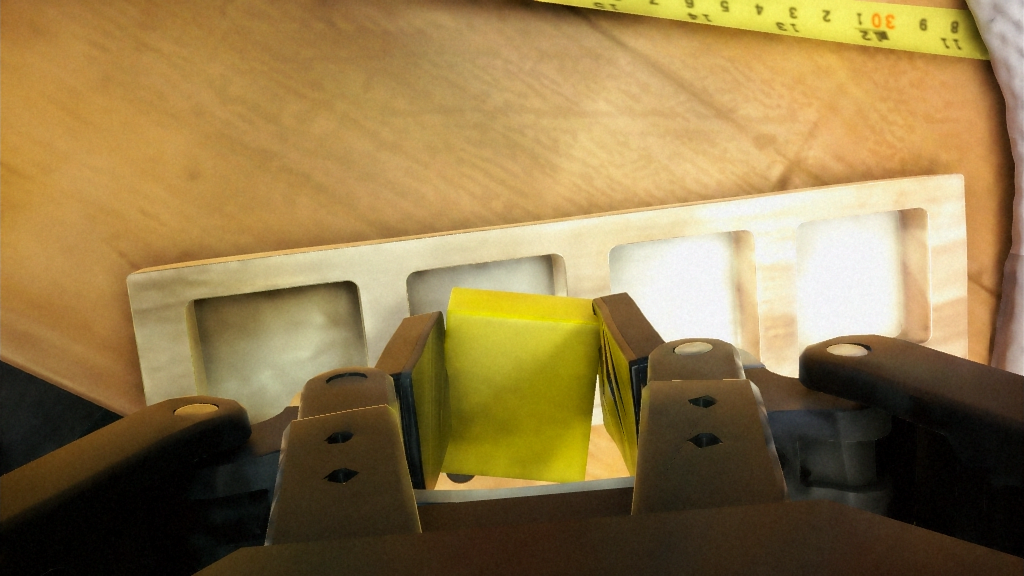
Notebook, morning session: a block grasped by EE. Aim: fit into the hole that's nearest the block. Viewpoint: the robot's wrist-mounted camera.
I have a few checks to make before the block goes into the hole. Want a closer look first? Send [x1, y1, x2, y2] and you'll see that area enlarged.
[340, 130, 650, 440]
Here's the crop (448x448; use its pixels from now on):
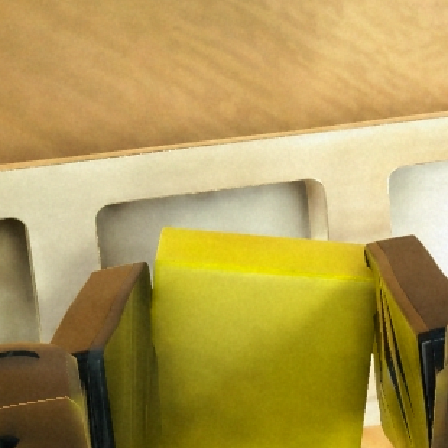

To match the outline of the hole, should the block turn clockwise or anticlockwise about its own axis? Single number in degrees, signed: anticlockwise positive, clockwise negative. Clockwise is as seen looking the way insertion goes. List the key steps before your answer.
Across its leading end, its midline runs from [154, 337] to [357, 354]
Matched to the hole, that would run from [154, 355] to [357, 336]
So it's rolled about 11° clockwise
=> 11

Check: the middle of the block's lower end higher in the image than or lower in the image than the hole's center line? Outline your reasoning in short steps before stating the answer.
Leading end at [255, 346], hole at [222, 301]
Gap along the axis ≈ 39.5 mm
Pushed straight in, it lands at [208, 290]
Its miss has a component of 11.6 px toward the top of the picture
Scale that way ≈ 5.78 px/mm
Offset = 11.6 / 5.78 = 2.0 mm
=> higher

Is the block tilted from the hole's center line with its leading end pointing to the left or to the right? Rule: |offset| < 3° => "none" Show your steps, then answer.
Leading end at [255, 346]
10 mm back along its center line: [256, 375]
If it were straight, that would be at [271, 364]
The difference has a component of 14.4 px to the left
At about 7.55 px/mm, that's 14.4 / 7.55 = 1.9 mm
Its tail end leans asin(1.9 / 10) = 11° that way, so its leading end points to the right
=> right

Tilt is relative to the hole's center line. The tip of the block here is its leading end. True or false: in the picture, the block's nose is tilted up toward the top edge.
True

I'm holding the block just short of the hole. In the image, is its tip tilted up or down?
Up
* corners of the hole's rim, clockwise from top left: [92, 206], [322, 175], [343, 390], [121, 427]
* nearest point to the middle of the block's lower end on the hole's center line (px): [271, 359]
